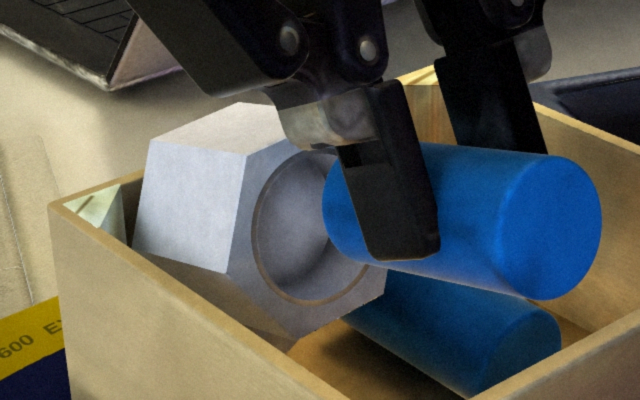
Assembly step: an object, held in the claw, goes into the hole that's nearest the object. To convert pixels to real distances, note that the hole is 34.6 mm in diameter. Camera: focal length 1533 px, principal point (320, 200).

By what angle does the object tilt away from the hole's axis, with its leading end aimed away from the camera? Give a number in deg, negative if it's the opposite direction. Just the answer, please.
0

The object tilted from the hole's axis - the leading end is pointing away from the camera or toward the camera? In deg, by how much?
0 degrees

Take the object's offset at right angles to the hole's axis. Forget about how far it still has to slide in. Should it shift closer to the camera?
Yes

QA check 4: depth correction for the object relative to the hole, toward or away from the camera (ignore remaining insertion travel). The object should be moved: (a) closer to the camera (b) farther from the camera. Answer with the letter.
a

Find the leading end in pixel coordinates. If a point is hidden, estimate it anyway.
(370, 200)

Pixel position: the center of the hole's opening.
(317, 227)

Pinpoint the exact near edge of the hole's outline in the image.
(257, 216)

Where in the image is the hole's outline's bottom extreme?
(303, 300)

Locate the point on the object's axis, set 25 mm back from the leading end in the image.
(440, 211)

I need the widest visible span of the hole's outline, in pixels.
148

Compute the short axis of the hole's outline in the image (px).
118

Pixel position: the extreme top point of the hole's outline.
(332, 154)

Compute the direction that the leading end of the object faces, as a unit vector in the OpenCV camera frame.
[-0.58, -0.10, 0.81]

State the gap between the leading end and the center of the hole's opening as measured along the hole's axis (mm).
7

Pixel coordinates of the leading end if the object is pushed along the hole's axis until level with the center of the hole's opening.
(351, 196)
